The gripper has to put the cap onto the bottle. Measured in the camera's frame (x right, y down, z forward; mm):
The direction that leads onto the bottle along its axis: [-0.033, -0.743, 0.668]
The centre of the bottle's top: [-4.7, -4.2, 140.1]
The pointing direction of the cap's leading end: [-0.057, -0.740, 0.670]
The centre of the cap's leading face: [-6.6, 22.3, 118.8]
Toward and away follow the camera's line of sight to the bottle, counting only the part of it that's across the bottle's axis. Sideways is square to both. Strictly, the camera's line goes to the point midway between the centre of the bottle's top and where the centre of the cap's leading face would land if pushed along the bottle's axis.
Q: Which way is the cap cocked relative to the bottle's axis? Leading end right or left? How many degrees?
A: 1° left
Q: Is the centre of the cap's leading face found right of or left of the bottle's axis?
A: left
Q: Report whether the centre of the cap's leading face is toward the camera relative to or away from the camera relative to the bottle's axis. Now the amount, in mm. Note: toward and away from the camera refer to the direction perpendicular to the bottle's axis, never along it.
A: 2 mm away
